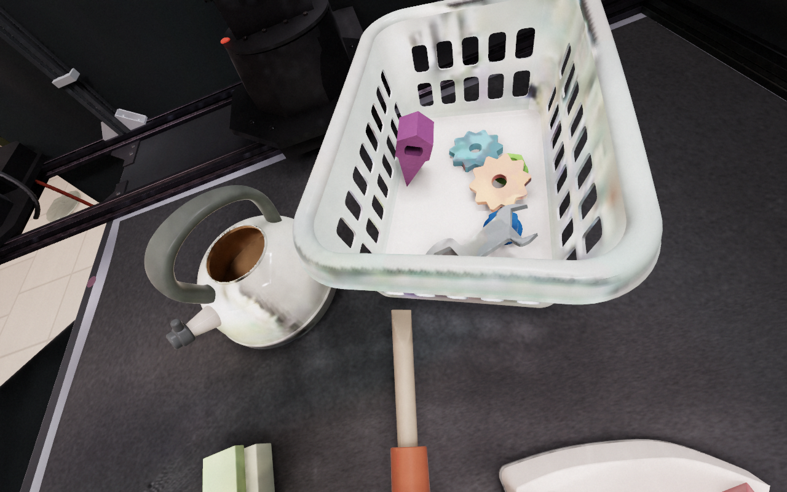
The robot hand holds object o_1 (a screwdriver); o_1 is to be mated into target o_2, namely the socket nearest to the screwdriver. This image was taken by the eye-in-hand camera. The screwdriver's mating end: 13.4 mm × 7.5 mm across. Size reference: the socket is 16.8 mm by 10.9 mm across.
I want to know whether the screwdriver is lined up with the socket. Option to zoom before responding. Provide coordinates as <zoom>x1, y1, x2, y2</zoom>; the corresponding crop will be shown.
<zoom>200, 110, 580, 490</zoom>
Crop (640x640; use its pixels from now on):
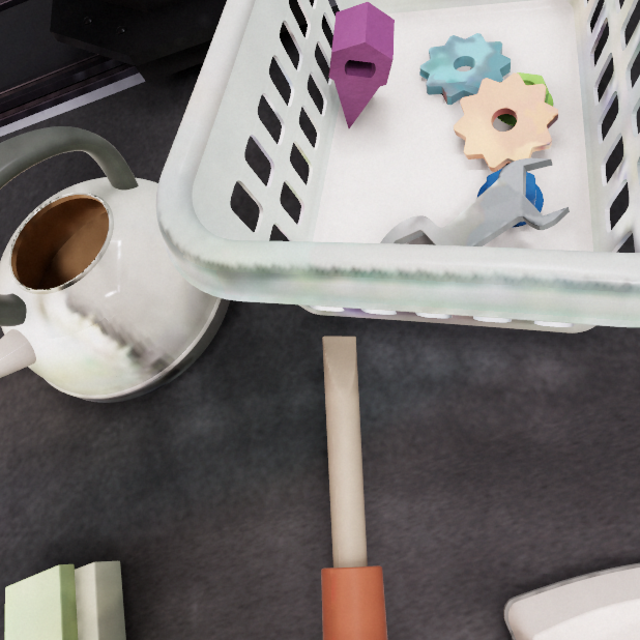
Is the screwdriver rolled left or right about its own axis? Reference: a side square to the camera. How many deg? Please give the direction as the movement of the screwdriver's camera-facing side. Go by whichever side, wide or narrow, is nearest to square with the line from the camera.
right, 8.7 degrees
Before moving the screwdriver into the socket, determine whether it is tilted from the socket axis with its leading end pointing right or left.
left
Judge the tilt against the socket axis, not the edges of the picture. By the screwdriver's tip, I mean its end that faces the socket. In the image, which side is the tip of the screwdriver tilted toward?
Left
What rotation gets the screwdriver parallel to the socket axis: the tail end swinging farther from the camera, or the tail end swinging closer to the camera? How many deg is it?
farther, 2.7 degrees
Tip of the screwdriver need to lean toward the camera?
Yes
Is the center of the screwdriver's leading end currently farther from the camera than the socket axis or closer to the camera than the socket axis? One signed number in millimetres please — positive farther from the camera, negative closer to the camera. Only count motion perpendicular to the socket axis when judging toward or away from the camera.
-2.0
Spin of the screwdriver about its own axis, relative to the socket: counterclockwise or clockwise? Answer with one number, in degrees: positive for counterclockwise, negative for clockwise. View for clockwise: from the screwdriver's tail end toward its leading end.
-1.7
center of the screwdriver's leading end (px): [339, 336]
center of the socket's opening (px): [360, 69]
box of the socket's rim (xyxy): [344, 59, 375, 77]
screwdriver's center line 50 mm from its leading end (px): [345, 473]
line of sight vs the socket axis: 44.0 degrees
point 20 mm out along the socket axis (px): [357, 96]
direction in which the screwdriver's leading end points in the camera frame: [-0.03, -0.85, 0.53]
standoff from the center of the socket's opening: 149.7 mm
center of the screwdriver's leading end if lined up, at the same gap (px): [340, 338]
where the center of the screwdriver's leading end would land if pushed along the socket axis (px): [359, 66]
